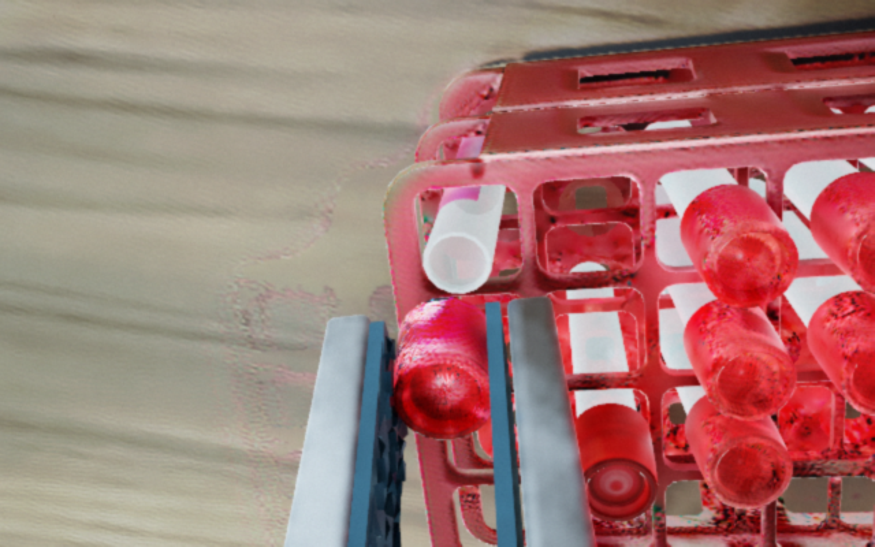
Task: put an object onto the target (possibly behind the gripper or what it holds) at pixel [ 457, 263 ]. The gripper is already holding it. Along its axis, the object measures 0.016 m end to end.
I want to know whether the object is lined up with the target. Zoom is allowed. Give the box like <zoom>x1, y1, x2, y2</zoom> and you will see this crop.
<zoom>330, 250, 570, 490</zoom>
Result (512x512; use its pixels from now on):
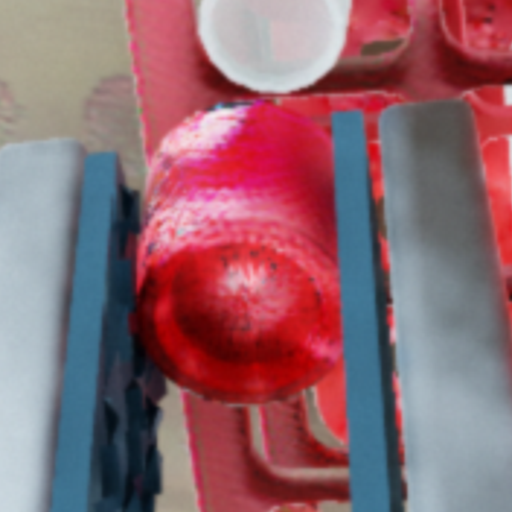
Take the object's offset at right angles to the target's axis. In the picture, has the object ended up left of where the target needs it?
No
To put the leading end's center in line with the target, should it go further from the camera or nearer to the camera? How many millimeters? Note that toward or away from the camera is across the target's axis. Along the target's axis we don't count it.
4.0 mm nearer
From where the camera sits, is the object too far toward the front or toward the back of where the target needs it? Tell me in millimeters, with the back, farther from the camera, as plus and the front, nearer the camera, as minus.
+4.0 mm
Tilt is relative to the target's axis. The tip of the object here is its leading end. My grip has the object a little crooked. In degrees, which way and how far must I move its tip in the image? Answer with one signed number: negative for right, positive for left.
-5.6°
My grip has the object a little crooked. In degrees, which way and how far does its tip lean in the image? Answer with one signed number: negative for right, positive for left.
5.6°
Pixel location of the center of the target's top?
(271, 27)
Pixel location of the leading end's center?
(249, 191)
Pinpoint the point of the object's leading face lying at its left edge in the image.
(147, 169)
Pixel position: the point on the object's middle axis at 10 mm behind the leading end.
(246, 266)
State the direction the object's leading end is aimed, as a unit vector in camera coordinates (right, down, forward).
[0.03, -0.43, 0.90]
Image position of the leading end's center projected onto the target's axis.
(241, 136)
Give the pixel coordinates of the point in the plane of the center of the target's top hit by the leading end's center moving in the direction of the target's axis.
(278, 78)
